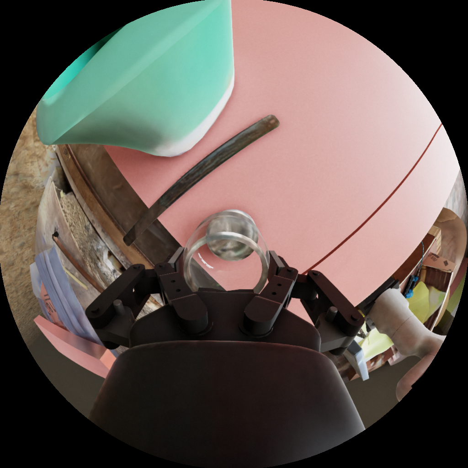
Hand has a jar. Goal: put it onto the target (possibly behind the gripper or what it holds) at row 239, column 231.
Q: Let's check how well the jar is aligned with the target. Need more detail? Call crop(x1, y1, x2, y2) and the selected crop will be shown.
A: crop(170, 200, 270, 300)
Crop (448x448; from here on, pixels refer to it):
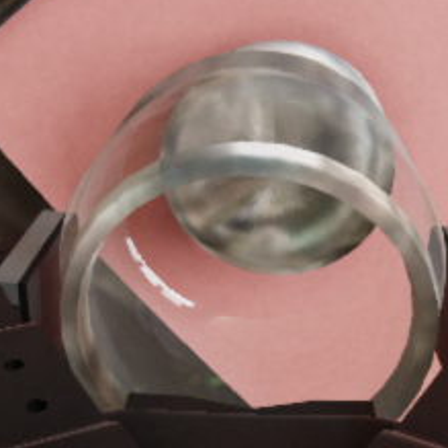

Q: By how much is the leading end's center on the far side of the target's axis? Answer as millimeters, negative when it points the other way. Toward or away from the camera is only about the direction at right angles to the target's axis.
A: -4.1

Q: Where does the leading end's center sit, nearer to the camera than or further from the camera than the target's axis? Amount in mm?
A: 4.1 mm nearer

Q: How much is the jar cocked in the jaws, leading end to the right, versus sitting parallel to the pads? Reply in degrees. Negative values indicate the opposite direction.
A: 1

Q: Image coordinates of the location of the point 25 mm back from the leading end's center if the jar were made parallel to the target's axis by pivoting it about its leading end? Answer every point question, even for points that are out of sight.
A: (246, 244)

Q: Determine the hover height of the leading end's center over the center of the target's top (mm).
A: 29.5

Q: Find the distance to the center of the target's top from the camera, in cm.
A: 20.9 cm

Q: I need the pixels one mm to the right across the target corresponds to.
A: 3.5

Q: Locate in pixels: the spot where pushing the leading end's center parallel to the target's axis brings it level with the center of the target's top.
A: (265, 160)

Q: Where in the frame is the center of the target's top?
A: (274, 176)

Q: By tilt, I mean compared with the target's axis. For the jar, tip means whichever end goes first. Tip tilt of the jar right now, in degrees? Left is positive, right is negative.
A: +4°

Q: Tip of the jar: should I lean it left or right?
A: Right.

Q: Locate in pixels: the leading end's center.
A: (256, 200)

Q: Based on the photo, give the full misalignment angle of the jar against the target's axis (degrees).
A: 4
